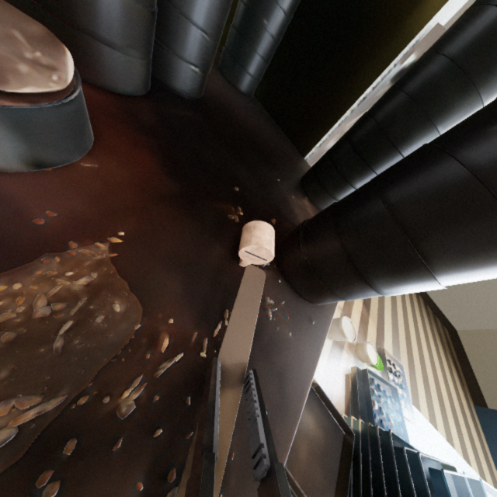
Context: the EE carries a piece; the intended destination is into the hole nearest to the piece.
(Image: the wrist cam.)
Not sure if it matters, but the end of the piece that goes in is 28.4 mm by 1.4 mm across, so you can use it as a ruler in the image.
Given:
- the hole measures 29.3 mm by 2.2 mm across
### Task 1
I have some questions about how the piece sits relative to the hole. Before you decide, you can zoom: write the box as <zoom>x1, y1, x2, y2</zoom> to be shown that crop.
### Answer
<zoom>210, 240, 350, 380</zoom>
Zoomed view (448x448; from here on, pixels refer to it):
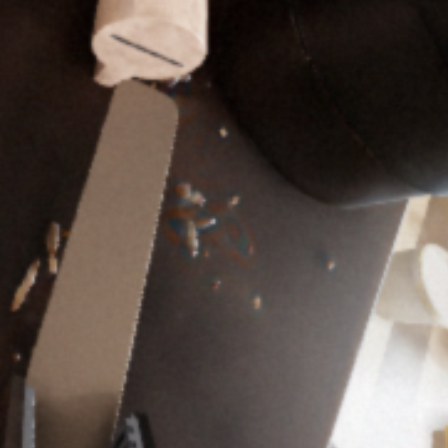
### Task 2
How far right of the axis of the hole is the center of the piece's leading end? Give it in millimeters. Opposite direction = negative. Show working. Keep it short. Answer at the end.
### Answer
Leading end at [151, 87], hole at [147, 51]
Gap along the axis ≈ 14.7 mm
Pushed straight in, it lands at [153, 55]
Its miss has a component of 6.1 px right
Scale that way ≈ 2.48 px/mm
Offset = 6.1 / 2.48 = 2.5 mm
Answer: 2.5
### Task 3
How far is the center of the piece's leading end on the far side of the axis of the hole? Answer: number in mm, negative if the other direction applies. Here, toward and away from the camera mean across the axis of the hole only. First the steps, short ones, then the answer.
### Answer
Leading end at [151, 87], hole at [147, 51]
Gap along the axis ≈ 14.7 mm
Pushed straight in, it lands at [153, 55]
Its miss has a component of 3.5 px away from the camera
Scale that way ≈ 1.3 px/mm
Offset = 3.5 / 1.3 = 2.7 mm
Answer: 2.7
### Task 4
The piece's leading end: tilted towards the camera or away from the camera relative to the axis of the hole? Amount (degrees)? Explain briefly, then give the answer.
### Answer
If it were straight, the piece would be seen about 62° from end-on
It's seen about 63° from end-on
Its tail end leans 63 - 62 = 1° away from the camera, so its leading end points towards the camera
Answer: Towards, 1°
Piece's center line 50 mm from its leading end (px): [117, 218]
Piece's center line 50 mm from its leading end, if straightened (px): [139, 222]
